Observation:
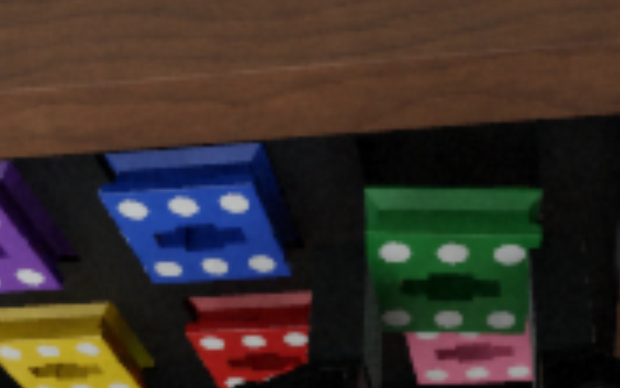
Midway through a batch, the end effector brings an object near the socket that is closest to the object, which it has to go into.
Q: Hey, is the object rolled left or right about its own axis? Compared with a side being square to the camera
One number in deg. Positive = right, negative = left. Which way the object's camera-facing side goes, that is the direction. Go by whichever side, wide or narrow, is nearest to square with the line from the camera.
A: 2
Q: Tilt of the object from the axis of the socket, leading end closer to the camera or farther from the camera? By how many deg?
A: Farther, 3°
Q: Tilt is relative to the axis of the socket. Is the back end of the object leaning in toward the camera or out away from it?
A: toward
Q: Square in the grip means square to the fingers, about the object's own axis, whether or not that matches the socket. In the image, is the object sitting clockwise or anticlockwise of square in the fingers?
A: clockwise
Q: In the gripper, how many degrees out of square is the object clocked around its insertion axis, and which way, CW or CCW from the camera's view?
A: 6° CW
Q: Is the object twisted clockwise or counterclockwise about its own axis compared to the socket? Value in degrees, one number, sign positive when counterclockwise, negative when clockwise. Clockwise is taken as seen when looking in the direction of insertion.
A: -8
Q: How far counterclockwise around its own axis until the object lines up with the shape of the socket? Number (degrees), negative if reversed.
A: 8
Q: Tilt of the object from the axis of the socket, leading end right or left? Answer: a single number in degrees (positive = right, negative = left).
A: 0
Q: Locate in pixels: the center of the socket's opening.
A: (453, 188)
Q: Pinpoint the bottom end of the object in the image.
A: (450, 232)
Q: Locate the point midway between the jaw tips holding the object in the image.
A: (450, 274)
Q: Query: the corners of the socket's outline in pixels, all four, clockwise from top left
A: (353, 135), (538, 122), (542, 234), (381, 244)
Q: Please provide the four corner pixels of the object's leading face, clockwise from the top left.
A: (370, 177), (535, 180), (520, 280), (375, 277)
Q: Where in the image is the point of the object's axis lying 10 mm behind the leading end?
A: (450, 282)
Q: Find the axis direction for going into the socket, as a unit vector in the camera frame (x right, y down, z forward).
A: [0.02, -0.83, 0.55]
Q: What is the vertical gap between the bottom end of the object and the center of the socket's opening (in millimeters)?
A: 9.1 mm
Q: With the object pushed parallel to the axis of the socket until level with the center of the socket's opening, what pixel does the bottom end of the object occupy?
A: (450, 187)
